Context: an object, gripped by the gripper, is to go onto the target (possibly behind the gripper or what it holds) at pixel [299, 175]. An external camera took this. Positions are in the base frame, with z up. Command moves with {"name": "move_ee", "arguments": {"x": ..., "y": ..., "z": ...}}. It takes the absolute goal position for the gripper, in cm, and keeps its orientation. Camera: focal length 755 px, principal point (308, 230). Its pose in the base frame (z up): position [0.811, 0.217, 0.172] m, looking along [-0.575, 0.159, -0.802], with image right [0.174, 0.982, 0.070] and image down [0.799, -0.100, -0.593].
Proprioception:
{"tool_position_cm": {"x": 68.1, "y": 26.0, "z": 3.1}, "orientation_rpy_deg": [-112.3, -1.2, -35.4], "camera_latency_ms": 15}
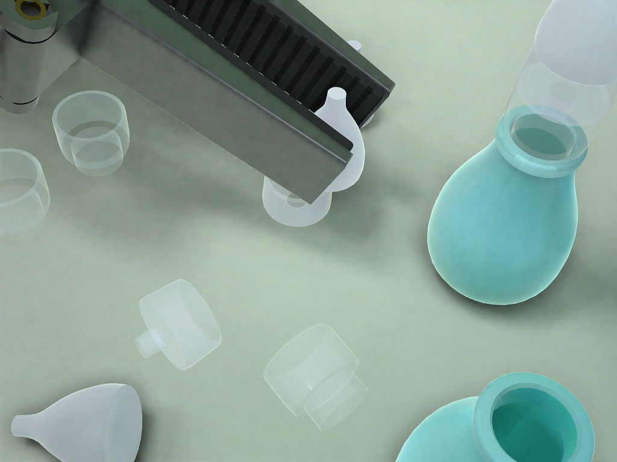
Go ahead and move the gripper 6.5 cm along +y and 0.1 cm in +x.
{"name": "move_ee", "arguments": {"x": 68.2, "y": 32.5, "z": 3.1}}
